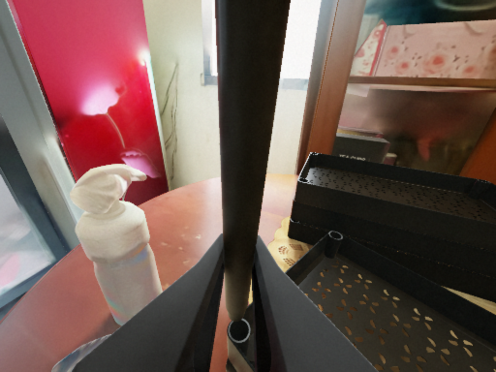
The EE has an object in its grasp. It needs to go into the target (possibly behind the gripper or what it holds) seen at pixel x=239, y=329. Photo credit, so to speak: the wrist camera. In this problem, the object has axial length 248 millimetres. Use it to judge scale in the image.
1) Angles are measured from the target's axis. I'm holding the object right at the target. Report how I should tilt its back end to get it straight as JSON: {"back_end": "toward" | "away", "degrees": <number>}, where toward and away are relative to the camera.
{"back_end": "away", "degrees": 12}

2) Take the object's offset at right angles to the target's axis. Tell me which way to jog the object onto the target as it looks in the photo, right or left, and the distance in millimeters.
Right, 3.3 millimeters

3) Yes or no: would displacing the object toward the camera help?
Yes

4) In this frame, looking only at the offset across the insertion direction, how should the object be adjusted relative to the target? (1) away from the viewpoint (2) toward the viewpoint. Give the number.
2

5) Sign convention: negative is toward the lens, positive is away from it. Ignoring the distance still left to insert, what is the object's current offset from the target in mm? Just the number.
9.4
